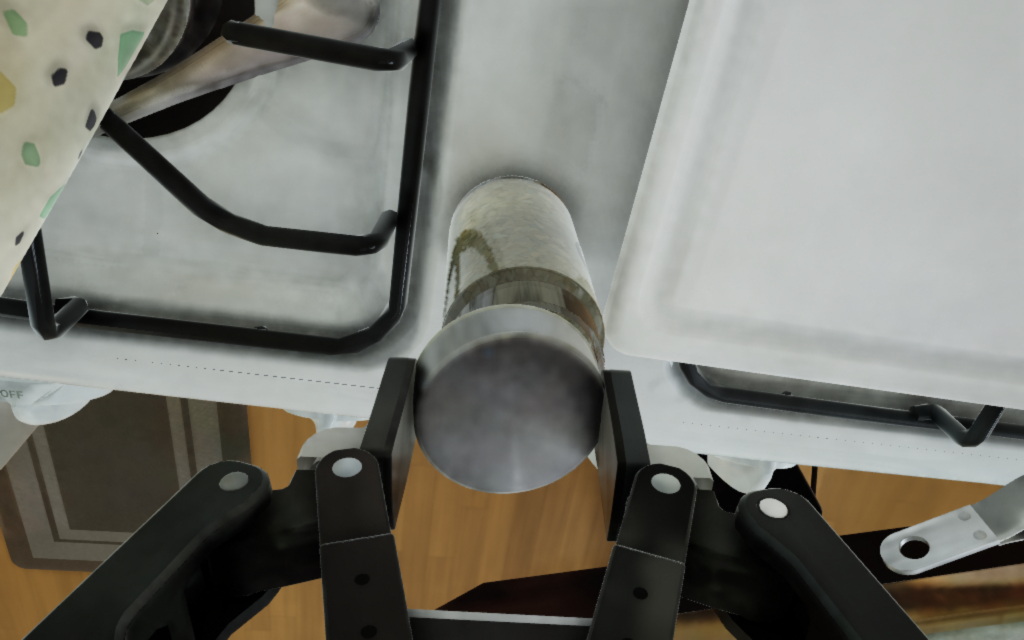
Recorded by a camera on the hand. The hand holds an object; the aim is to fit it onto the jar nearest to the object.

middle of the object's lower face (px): (505, 386)
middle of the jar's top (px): (526, 371)
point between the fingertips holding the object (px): (508, 389)
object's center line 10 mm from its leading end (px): (510, 410)
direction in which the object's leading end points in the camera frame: [-0.12, -0.47, 0.88]
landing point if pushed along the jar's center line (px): (505, 379)
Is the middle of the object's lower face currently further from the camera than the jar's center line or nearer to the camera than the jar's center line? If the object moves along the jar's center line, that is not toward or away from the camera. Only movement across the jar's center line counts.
further
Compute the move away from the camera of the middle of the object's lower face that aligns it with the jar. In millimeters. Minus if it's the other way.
-2
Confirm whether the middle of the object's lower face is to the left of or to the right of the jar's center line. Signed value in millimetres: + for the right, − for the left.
-5
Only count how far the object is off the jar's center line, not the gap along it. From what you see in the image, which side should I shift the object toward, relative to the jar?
The right
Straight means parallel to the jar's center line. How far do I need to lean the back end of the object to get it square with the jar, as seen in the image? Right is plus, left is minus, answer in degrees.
-4.5°
